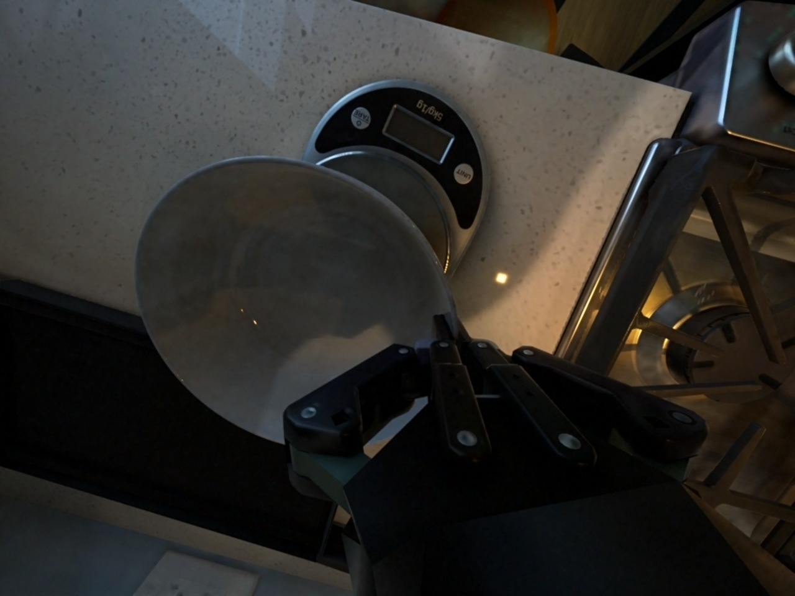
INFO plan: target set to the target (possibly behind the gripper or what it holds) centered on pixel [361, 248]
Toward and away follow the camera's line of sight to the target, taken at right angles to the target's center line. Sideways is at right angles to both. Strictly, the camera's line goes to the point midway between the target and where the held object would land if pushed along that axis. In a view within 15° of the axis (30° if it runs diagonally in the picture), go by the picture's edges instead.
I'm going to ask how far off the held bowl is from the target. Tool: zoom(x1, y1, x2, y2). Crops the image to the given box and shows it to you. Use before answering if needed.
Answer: zoom(100, 50, 510, 460)
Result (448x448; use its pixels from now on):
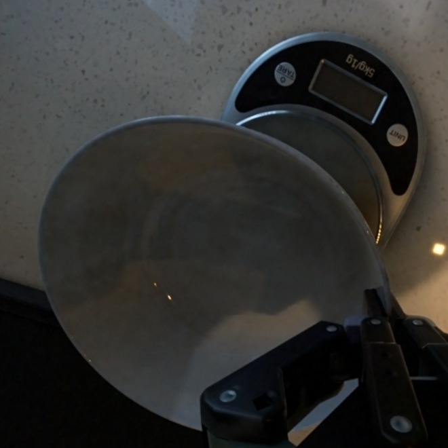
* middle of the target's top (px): (285, 217)
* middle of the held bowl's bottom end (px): (254, 262)
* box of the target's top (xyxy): [191, 110, 383, 309]
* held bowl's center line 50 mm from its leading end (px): (225, 297)
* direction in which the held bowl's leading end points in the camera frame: [0.10, -0.41, 0.91]

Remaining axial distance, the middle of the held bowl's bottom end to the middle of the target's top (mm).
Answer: Unclear from nearly end-on: probably 0 to 23 mm. A look from the side would settle it.
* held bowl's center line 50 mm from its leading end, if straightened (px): (227, 282)
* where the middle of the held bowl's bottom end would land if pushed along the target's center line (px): (261, 257)

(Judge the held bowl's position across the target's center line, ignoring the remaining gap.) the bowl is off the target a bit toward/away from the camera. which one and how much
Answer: away, 32 mm

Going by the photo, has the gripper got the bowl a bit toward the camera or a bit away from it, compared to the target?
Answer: A bit away from the camera, 32 mm.

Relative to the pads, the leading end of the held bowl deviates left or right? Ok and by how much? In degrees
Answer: right, 6°

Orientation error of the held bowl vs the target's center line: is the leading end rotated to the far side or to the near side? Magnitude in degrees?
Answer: near side, 7°

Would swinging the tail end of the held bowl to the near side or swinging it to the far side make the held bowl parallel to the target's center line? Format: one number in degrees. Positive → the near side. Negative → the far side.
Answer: 7

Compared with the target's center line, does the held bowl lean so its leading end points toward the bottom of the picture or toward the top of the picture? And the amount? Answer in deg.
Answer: up, 8°

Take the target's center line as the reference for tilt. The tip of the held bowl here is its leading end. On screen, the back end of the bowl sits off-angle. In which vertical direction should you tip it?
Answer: Up
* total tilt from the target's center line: 10°
